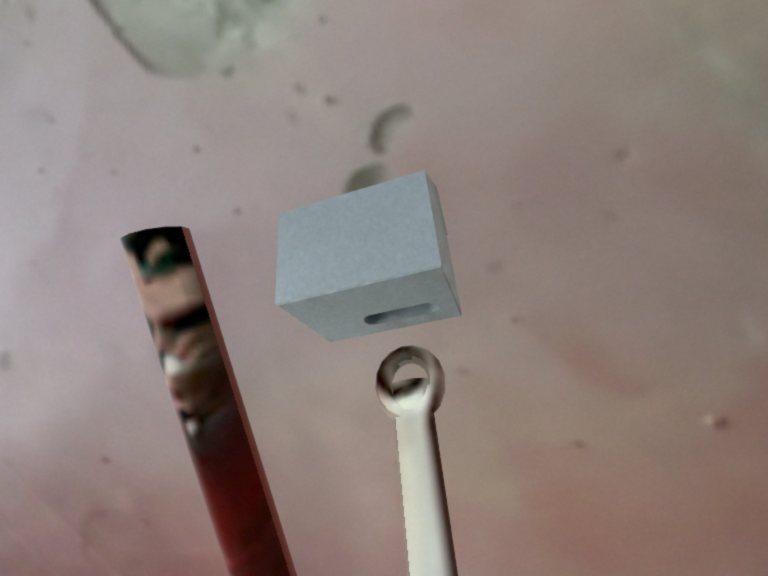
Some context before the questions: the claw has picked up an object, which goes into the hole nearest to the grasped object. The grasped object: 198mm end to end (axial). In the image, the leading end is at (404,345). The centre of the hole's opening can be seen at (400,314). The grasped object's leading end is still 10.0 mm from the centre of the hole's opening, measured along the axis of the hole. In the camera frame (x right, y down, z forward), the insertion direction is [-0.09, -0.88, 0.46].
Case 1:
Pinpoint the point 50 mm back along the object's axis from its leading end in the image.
(420,488)

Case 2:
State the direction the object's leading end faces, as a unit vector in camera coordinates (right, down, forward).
[-0.07, -0.82, 0.57]

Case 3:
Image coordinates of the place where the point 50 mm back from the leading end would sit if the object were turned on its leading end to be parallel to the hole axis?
(420,490)

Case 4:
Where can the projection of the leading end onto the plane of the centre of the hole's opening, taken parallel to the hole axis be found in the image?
(401,321)

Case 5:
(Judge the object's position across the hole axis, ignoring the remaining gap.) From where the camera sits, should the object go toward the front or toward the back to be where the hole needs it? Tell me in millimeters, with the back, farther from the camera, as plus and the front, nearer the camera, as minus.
-7.3 mm

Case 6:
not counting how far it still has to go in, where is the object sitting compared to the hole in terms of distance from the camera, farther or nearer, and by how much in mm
farther, 7.3 mm

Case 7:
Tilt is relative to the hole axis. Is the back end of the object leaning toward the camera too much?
Yes

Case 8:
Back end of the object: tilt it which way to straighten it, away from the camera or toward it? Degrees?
Away from the camera, 7.1°
